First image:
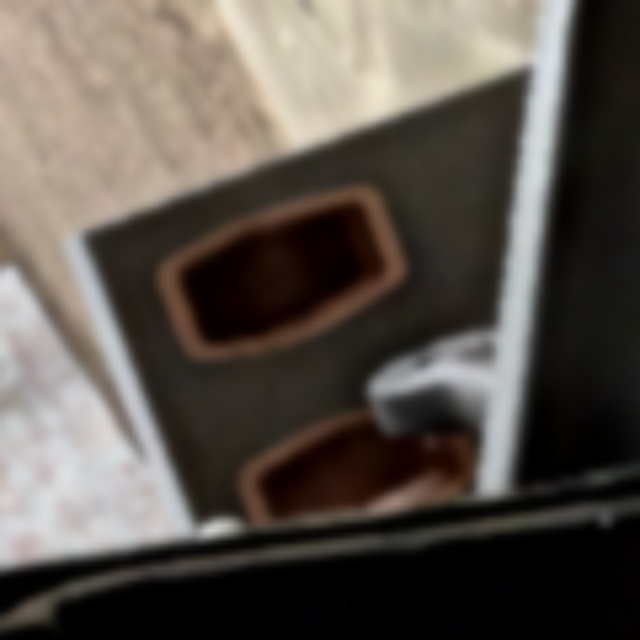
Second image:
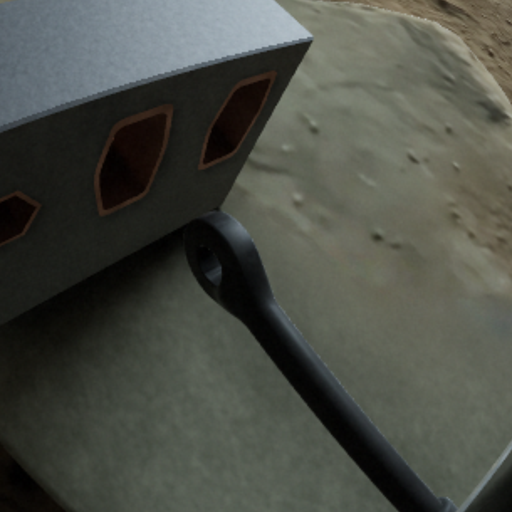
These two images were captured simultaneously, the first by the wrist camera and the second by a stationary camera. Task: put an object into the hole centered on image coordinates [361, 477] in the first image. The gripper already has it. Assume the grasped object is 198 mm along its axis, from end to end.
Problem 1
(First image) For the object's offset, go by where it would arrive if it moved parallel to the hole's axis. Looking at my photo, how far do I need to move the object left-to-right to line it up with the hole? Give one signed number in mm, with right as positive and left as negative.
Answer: -5.4 mm
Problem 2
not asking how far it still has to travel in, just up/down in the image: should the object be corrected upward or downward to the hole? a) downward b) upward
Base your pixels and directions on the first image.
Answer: a
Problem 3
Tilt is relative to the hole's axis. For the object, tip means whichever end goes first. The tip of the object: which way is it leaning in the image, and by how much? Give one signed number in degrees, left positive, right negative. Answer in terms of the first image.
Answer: 3°
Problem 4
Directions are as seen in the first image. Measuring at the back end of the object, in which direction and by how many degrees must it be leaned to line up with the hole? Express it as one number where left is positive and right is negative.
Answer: +3°
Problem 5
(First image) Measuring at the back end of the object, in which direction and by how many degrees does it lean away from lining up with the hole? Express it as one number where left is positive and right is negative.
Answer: -3°
